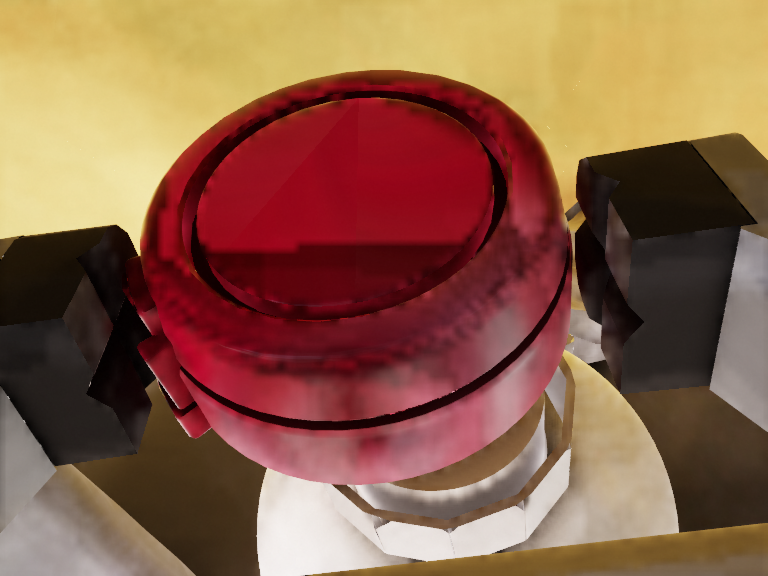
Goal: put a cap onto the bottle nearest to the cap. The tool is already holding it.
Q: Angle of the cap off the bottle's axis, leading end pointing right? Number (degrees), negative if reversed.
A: -1
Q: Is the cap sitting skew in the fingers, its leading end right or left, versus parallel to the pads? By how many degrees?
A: 1° right
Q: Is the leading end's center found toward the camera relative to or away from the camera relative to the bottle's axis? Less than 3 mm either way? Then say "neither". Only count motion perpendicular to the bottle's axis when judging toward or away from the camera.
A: toward
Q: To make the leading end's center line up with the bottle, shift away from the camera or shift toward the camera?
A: away
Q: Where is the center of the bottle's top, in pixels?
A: (434, 389)
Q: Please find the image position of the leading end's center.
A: (362, 309)
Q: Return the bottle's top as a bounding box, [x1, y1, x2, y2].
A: [329, 304, 544, 490]
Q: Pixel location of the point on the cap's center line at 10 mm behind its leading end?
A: (346, 249)
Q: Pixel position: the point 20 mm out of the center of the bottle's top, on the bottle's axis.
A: (416, 303)
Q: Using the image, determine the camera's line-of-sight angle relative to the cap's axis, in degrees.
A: 40
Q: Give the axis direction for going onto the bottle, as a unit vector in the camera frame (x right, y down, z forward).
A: [0.16, 0.64, 0.75]
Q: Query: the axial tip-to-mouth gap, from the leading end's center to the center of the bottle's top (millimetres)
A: 26.0
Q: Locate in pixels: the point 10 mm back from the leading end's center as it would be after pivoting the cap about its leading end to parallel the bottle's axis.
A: (344, 249)
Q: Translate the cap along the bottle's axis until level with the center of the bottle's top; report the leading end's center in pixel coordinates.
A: (396, 422)
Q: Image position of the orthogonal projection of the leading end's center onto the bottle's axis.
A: (410, 271)
